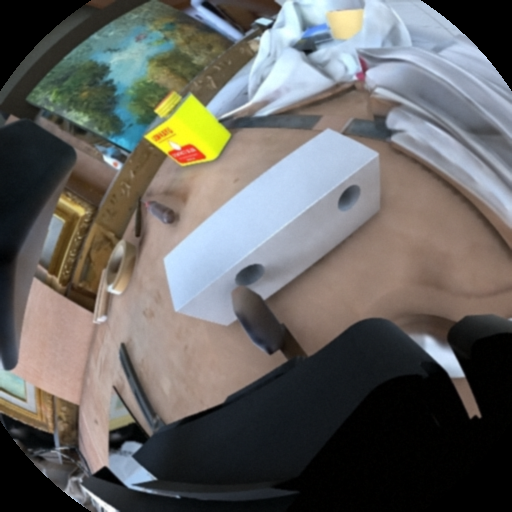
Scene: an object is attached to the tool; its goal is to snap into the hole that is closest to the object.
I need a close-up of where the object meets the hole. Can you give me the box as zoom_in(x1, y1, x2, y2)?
zoom_in(180, 260, 320, 400)
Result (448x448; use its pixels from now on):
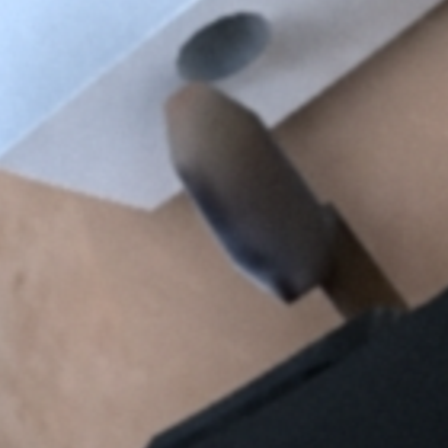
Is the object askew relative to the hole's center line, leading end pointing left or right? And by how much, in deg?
Left, 7.1°
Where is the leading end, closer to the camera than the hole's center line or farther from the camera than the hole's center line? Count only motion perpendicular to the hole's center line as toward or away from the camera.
Farther
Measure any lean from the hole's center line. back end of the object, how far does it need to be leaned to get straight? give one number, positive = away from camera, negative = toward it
-10.9°
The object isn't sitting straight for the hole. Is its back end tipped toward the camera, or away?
Away
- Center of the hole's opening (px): (224, 49)
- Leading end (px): (184, 96)
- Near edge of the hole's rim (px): (212, 21)
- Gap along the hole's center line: 3.4 mm
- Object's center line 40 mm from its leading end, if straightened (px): (283, 292)
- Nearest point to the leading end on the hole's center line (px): (232, 63)
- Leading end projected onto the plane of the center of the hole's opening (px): (177, 81)
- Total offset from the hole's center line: 10.7 mm
